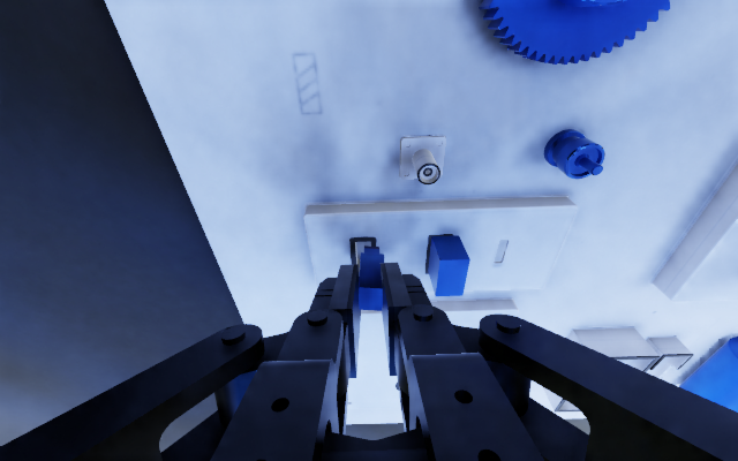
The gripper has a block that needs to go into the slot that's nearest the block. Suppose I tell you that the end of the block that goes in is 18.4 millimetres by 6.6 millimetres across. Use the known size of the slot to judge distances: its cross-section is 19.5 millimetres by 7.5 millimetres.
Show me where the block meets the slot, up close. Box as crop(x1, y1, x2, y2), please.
crop(300, 210, 420, 330)
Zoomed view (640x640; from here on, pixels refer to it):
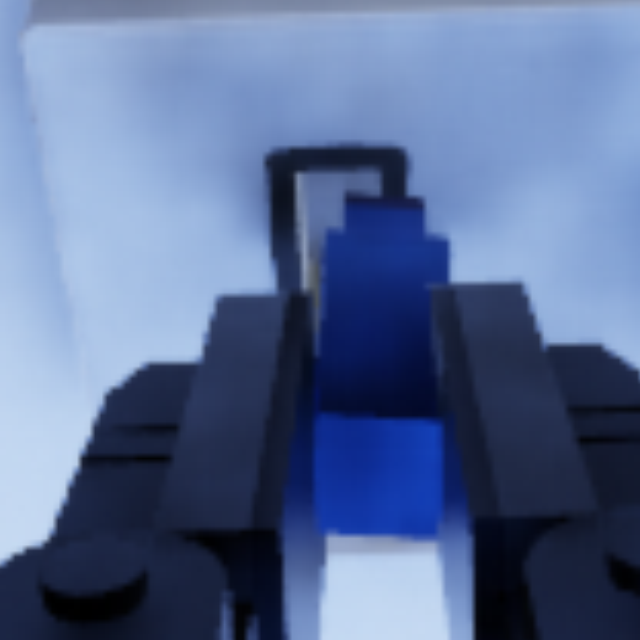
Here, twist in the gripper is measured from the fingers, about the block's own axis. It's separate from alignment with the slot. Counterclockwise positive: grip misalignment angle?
-6°
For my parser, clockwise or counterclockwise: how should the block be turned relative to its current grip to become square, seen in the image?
counterclockwise
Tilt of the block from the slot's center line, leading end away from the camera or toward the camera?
away
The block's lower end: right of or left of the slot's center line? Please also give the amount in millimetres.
2.9 mm right
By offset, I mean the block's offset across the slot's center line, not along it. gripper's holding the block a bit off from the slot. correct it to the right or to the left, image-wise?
to the left
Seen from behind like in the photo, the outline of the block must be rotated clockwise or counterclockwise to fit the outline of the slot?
counterclockwise
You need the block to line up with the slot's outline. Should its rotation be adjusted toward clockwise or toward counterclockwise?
It should be adjusted toward counterclockwise.
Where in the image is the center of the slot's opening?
(342, 257)
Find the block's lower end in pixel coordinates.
(376, 294)
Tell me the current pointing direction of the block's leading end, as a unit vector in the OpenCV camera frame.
[0.00, -0.38, 0.93]
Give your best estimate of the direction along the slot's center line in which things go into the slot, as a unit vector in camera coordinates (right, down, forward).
[-0.01, -0.57, 0.82]
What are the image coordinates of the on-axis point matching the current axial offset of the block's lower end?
(341, 312)
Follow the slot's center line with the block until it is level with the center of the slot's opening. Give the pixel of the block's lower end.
(375, 240)
